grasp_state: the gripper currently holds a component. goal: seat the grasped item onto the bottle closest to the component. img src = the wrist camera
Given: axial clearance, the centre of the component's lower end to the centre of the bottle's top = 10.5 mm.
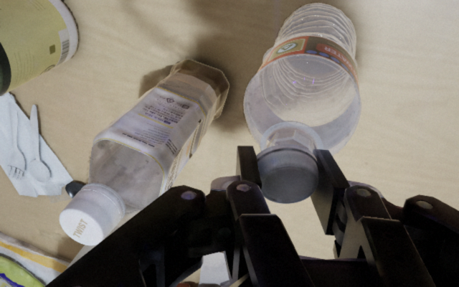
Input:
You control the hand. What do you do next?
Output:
Swing the component's back end 15° to the left and 5° toward the viewer, pivoting on its leading end. Move the component 2 mm to the right and 2 mm away from the viewer. Then push it straight on.
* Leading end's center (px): [283, 167]
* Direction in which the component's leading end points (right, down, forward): [0.01, -0.63, 0.78]
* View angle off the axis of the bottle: 34°
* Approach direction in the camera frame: [0.27, -0.52, 0.81]
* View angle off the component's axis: 43°
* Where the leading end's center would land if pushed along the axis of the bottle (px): [287, 154]
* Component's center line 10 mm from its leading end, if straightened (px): [280, 180]
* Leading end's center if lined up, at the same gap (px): [286, 171]
